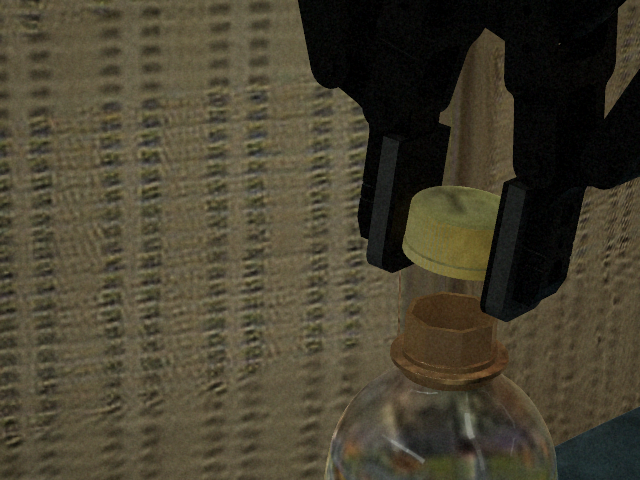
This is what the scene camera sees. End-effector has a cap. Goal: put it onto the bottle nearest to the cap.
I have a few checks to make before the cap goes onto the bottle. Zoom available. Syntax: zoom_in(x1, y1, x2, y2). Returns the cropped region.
zoom_in(370, 180, 550, 360)
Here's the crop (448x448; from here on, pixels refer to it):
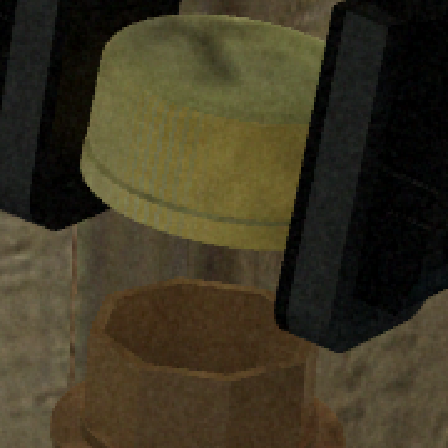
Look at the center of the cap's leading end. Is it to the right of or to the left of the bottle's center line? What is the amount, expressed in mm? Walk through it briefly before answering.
Leading end at [222, 189], bottle at [204, 327]
Gap along the axis ≈ 16.3 mm
Pushed straight on, it lands at [211, 327]
Its miss has a component of 7.2 px to the right
Scale that way ≈ 9.41 px/mm
Offset = 7.2 / 9.41 = 0.8 mm
Answer: right, 0.8 mm
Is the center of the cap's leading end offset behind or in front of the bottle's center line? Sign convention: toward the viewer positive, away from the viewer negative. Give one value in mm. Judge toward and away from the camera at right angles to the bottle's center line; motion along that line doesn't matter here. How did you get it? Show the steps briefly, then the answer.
Leading end at [222, 189], bottle at [204, 327]
Gap along the axis ≈ 16.3 mm
Pushed straight on, it lands at [211, 327]
Its miss has a component of 0.5 px away from the viewer
Scale that way ≈ 4.14 px/mm
Offset = 0.5 / 4.14 = 0.1 mm
Answer: -0.1
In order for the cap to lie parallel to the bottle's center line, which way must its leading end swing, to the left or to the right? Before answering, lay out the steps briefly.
Leading end at [222, 189]
10 mm back along its center line: [238, 102]
If it were straight, that would be at [229, 102]
The difference has a component of 9.2 px to the right
At about 9.6 px/mm, that's 9.2 / 9.6 = 1.0 mm
Its back end leans asin(1.0 / 10) = 6° that way, so its leading end points to the left
Answer: right
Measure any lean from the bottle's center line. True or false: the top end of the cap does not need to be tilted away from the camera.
True
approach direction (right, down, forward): [-0.04, 0.91, 0.41]
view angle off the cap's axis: 67 degrees
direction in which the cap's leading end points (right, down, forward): [-0.14, 0.91, 0.39]
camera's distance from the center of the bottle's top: 55.0 cm
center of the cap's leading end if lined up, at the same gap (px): [215, 189]
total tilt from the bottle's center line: 6 degrees
